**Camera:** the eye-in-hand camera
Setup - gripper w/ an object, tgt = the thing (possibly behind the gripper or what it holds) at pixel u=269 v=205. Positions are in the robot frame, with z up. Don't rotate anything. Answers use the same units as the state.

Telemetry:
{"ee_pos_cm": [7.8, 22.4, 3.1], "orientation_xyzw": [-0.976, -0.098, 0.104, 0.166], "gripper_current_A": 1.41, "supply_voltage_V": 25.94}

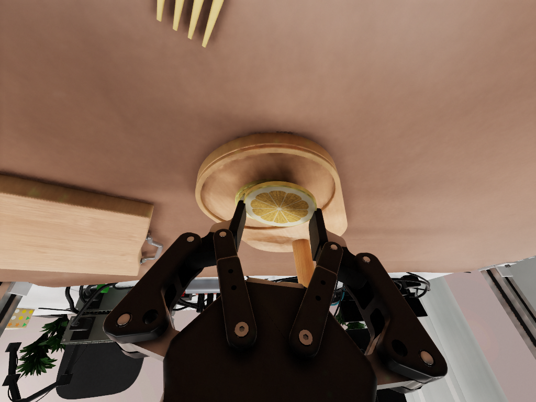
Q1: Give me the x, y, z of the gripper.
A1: [7.8, 22.4, 3.1]
